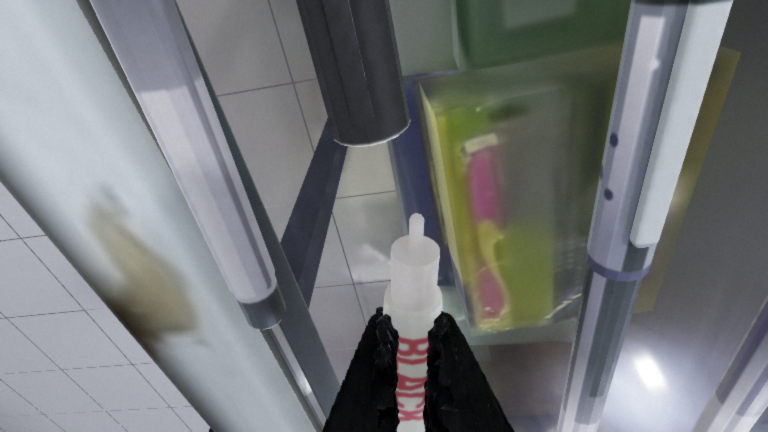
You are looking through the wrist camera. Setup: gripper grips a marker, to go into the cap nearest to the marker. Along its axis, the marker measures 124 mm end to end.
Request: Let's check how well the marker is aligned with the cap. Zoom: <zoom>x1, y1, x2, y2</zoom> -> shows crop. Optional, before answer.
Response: <zoom>280, 80, 590, 390</zoom>
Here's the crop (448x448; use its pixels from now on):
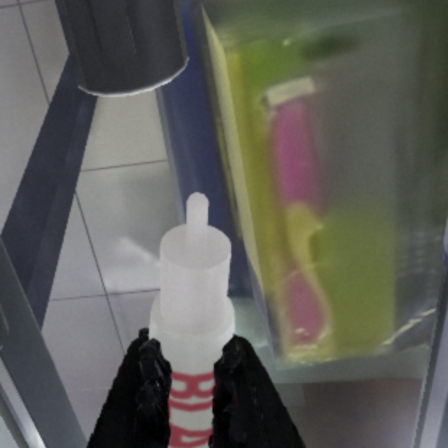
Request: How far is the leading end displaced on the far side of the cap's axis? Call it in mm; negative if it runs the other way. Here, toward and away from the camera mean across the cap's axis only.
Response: -3.4
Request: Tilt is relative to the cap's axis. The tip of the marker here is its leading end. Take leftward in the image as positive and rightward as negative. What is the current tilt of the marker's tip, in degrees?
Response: -10°
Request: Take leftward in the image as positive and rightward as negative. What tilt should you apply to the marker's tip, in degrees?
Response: 10°
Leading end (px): (198, 194)
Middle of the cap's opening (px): (132, 71)
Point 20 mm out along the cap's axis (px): (170, 237)
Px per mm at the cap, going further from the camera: 4.4
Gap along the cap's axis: 12.5 mm
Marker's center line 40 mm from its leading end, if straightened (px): (239, 426)
